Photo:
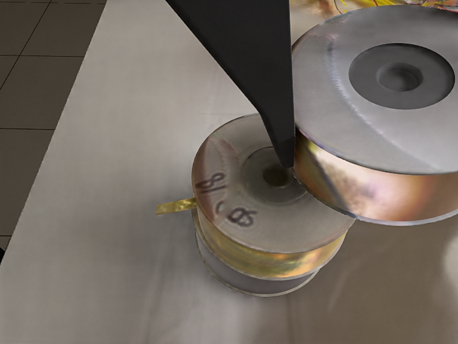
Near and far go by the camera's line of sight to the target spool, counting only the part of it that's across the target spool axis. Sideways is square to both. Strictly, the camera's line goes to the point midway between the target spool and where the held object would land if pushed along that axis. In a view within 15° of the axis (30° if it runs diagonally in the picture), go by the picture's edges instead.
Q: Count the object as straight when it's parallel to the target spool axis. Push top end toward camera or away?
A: away
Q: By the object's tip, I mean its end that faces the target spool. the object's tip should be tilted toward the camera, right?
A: yes
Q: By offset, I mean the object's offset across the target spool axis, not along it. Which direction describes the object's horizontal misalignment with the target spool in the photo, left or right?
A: Right
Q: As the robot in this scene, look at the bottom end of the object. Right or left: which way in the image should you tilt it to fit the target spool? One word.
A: left
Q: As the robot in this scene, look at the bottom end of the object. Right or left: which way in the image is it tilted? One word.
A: right
